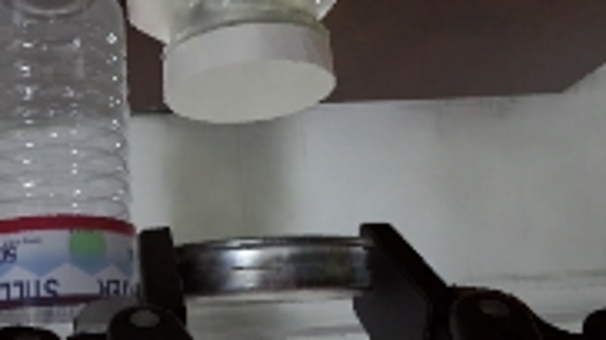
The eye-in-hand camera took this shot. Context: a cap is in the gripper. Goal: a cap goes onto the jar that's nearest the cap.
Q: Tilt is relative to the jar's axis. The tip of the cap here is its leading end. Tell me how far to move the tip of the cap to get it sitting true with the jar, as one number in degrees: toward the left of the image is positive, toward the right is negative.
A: 2.6°

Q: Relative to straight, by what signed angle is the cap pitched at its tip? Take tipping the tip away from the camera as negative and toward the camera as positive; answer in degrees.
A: +4.9°
